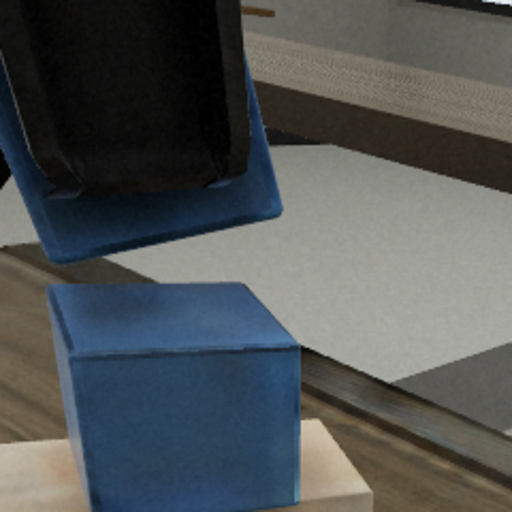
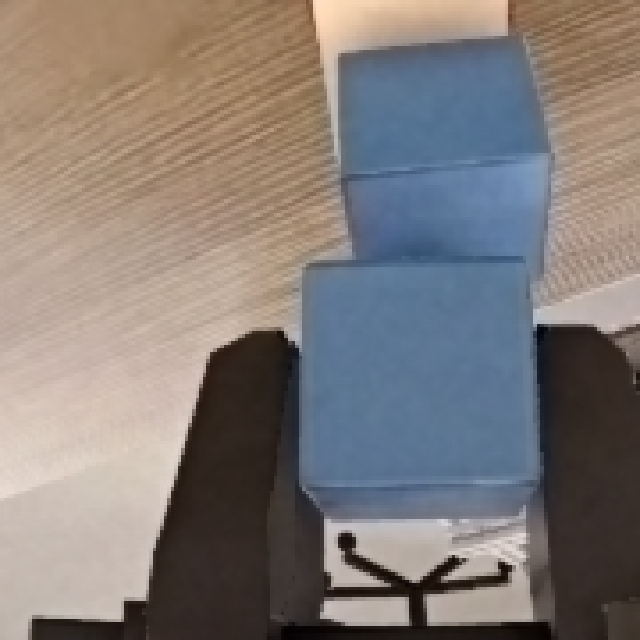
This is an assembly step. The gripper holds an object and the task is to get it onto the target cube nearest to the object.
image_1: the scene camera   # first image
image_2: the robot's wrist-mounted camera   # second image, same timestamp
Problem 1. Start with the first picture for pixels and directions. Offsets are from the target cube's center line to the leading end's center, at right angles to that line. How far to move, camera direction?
5.7 mm toward the camera.

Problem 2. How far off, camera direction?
5.7 mm too far from the camera.

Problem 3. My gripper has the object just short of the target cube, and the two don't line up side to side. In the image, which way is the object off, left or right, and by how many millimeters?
Left, 0.6 mm

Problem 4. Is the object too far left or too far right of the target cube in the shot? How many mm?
Left, 0.6 mm

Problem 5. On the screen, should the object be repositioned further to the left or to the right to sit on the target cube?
It should be repositioned further to the right.

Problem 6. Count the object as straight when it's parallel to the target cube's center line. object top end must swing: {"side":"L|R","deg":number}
{"side":"R","deg":14}

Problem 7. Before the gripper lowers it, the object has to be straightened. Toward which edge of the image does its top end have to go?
Right

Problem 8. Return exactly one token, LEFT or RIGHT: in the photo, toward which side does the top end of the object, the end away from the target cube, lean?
LEFT
